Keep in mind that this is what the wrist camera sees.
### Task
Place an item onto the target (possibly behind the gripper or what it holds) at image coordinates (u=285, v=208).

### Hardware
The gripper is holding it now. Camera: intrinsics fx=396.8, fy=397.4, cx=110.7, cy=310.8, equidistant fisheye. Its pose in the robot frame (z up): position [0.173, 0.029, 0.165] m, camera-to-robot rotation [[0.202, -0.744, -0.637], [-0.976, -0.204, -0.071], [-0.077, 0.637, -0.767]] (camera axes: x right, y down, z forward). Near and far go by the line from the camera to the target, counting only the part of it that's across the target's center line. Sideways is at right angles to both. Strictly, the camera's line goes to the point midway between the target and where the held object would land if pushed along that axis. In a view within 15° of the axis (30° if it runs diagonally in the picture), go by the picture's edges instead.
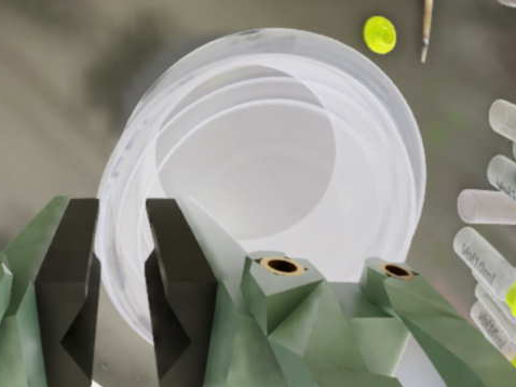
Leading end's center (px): (272, 235)
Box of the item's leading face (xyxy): [94, 52, 410, 367]
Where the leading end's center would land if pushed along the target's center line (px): (265, 222)
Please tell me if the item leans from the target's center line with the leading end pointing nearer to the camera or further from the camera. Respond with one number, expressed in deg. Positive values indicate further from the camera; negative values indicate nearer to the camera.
1
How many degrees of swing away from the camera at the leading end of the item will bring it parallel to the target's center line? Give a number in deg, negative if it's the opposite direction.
-1
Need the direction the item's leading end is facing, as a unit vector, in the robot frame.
[-0.09, 0.06, -0.99]
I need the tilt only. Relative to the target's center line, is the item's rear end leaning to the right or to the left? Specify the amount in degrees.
6° right
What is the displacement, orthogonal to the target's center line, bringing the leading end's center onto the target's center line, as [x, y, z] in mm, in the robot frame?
[6.5, -4.4, 0.0]
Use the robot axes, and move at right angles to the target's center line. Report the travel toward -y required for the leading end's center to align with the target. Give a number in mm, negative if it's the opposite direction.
4.4
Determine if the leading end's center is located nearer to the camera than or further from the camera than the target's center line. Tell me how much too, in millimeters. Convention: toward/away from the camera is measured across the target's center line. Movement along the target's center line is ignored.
0.5 mm further
